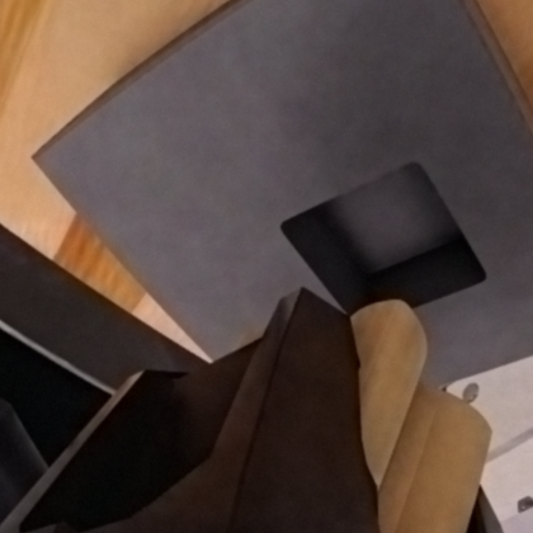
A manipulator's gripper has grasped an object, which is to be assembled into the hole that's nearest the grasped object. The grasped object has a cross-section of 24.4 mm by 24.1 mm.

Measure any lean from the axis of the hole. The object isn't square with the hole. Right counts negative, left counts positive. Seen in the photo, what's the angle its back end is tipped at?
12.1°
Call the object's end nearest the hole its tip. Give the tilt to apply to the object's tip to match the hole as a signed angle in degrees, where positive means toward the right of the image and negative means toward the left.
-12.1°
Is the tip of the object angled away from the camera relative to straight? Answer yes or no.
no
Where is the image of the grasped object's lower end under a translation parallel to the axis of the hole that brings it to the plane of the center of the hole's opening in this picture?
[387, 233]
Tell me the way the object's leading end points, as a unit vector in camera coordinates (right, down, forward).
[0.34, -0.56, 0.75]
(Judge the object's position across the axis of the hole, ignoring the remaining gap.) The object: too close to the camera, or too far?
Too close
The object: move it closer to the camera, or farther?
Farther
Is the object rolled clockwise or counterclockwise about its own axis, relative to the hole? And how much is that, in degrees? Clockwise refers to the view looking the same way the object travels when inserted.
0.6° counterclockwise
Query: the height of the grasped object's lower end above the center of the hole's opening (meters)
0.0316
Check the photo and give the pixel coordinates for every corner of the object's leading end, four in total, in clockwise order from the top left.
[239, 330], [404, 294], [497, 433], [340, 445]
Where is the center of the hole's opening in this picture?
[384, 252]
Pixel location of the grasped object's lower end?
[366, 384]
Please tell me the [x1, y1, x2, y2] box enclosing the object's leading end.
[239, 294, 497, 445]
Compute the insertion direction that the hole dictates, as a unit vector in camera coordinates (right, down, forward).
[0.14, -0.54, 0.83]
